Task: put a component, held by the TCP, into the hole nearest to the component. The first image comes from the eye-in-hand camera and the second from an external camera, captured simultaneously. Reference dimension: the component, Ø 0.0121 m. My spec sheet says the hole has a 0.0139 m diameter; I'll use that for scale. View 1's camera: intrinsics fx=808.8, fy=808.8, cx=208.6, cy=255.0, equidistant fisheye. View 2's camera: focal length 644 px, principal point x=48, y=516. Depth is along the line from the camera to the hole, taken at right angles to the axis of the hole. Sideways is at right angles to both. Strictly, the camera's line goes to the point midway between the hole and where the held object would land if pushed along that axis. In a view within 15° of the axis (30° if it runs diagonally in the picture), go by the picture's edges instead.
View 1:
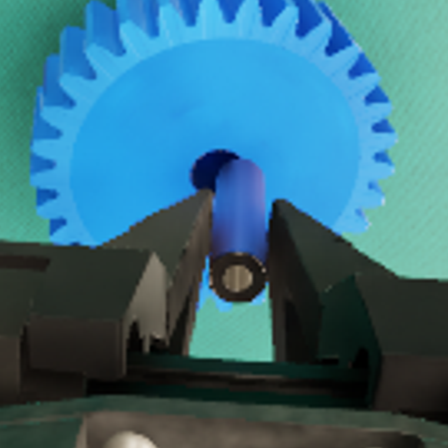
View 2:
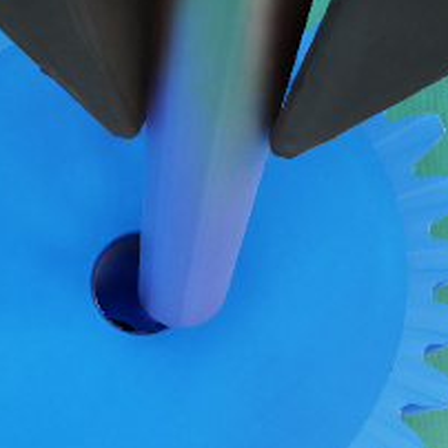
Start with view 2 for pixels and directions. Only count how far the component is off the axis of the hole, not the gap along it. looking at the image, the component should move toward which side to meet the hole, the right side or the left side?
the left side
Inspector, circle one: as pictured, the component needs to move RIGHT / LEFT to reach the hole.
Left
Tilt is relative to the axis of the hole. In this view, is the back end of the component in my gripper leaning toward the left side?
Yes
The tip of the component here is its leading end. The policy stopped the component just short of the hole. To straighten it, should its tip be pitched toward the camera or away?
Its tip should be pitched away from the camera.
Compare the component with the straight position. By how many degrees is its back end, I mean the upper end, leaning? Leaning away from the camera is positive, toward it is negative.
+9°
